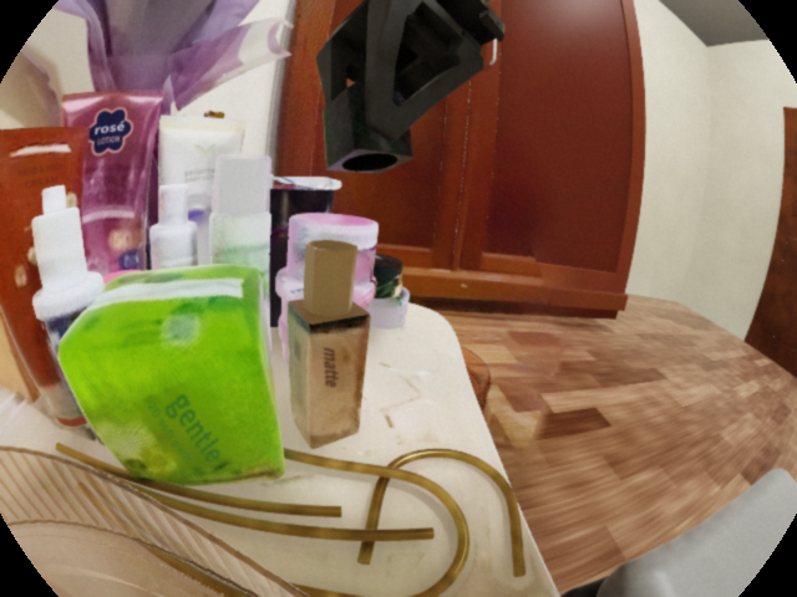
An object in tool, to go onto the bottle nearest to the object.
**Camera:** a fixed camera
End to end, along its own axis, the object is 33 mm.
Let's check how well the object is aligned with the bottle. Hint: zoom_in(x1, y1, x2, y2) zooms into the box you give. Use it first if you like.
zoom_in(280, 60, 540, 320)
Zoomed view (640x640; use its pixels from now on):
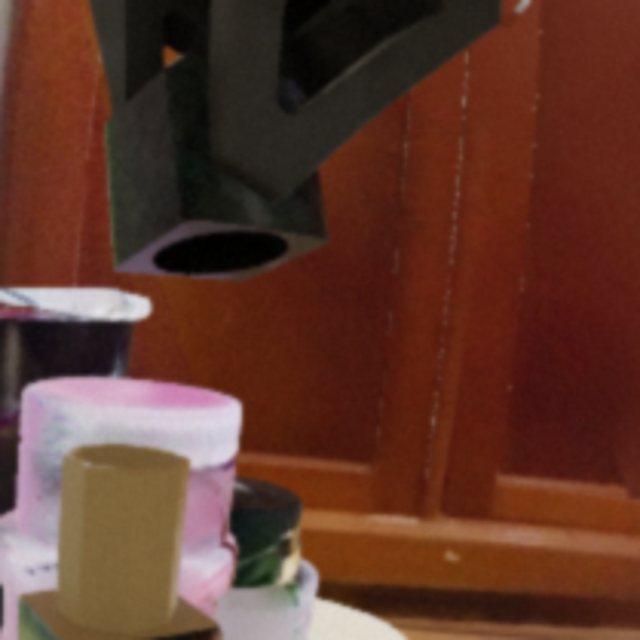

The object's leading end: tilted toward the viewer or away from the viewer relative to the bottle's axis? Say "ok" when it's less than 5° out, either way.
toward

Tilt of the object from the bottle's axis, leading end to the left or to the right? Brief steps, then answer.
Leading end at (220, 254)
30 mm back along its center line: (206, 113)
If it were straight, that would be at (242, 99)
The difference has a component of 33.4 px to the left
At about 5.37 px/mm, that's 33.4 / 5.37 = 6.2 mm
Its tail end leans asin(6.2 / 30) = 12° that way, so its leading end points to the right
So: right
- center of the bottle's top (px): (127, 456)
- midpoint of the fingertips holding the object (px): (194, 213)
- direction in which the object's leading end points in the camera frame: [0.11, 0.99, 0.13]
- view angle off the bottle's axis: 78°
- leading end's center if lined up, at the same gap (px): (149, 244)
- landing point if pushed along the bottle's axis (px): (196, 456)
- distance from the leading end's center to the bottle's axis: 14.1 mm
